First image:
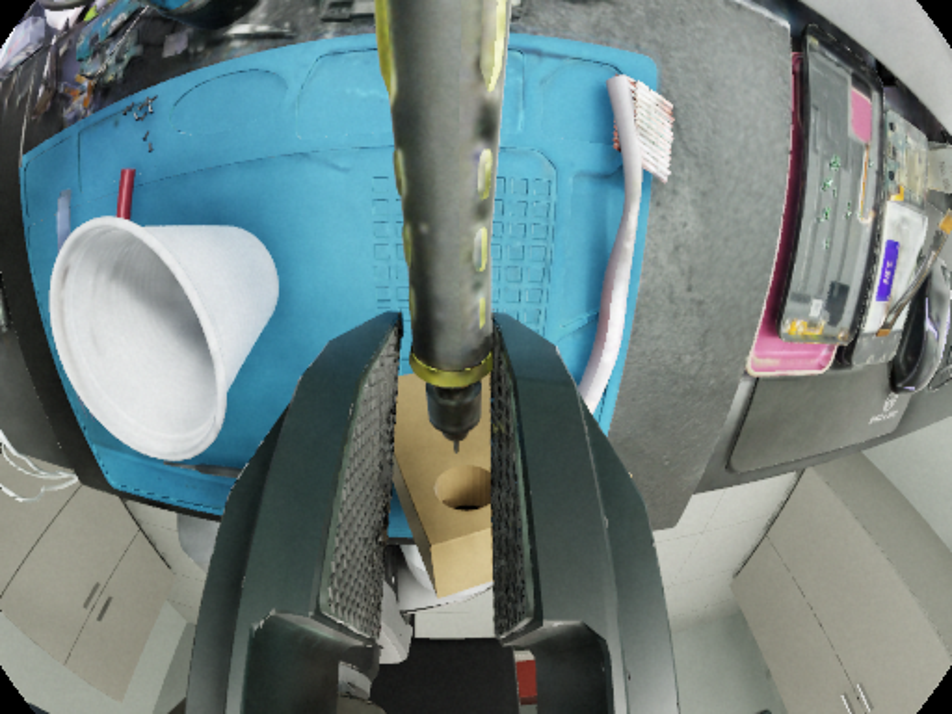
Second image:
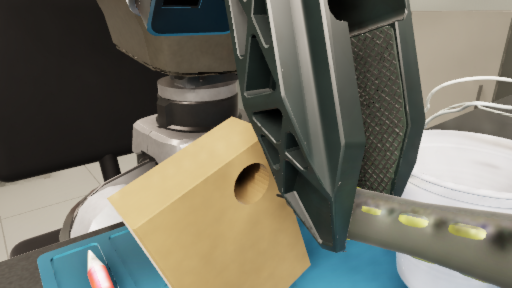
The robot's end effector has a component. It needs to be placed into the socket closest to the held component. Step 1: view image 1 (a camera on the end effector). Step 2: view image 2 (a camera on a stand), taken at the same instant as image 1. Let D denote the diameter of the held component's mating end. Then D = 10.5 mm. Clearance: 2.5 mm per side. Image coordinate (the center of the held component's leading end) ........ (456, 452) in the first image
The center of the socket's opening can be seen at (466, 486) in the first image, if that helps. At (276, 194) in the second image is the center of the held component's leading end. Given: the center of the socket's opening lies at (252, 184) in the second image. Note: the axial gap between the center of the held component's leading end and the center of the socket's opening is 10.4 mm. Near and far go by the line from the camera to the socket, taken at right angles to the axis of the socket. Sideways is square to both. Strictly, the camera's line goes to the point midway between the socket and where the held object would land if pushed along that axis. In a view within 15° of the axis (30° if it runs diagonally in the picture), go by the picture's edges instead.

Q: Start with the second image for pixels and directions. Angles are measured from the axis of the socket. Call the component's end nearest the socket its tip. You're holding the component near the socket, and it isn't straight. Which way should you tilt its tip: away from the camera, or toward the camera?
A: toward
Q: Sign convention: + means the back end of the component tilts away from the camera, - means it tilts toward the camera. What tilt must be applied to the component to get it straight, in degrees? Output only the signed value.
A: +9
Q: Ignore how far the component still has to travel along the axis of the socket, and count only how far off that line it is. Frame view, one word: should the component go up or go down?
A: down
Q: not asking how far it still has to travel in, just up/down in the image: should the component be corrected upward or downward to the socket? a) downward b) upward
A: a
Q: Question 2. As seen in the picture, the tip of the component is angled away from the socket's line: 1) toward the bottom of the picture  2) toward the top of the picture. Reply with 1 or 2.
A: 1
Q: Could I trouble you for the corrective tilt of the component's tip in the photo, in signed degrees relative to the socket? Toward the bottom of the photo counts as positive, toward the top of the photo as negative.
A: -11°
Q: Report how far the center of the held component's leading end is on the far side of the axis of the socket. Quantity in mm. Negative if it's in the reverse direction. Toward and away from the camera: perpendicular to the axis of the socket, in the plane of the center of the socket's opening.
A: 2
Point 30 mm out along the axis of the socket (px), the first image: (465, 376)
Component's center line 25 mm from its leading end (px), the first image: (452, 368)
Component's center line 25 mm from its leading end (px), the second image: (336, 209)
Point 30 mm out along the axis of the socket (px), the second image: (316, 221)
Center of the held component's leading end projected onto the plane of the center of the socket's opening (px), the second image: (257, 183)
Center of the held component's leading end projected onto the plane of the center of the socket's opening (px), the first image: (457, 485)
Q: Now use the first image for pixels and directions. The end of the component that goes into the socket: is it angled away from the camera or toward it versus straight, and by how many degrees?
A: Away from the camera, 14°
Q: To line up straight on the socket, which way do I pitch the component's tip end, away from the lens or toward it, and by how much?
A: Toward the lens, 14°
